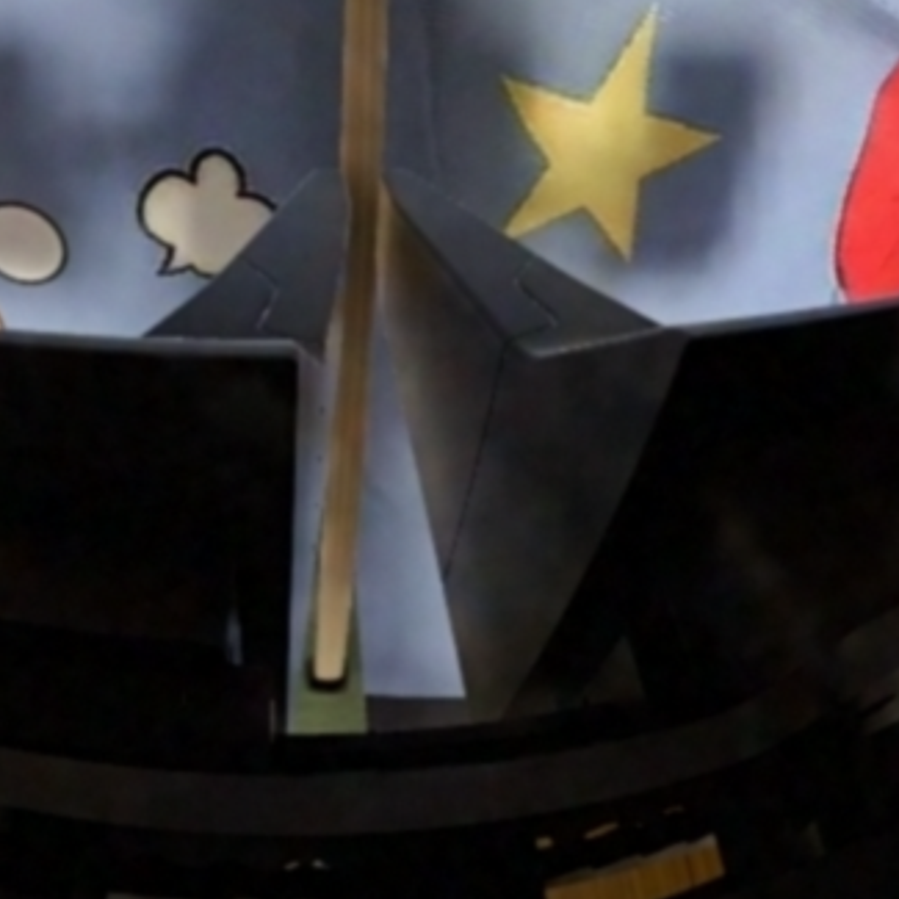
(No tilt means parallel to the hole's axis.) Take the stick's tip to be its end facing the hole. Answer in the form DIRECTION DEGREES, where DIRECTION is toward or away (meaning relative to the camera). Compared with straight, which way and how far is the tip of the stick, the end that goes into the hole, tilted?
toward 5
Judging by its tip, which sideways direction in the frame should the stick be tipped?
Left
